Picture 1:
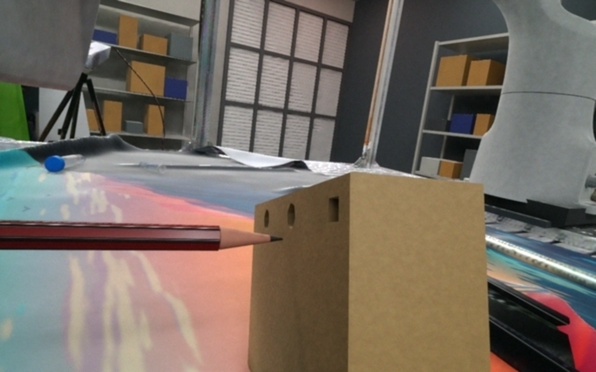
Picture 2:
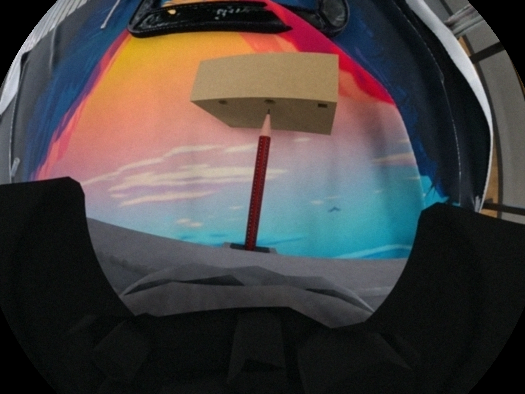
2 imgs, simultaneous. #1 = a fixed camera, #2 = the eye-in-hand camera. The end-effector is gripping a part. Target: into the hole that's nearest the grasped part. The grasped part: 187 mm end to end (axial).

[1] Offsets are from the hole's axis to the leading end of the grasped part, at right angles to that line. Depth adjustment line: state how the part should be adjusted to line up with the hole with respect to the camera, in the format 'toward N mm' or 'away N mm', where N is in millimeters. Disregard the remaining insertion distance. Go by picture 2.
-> toward 7.3 mm
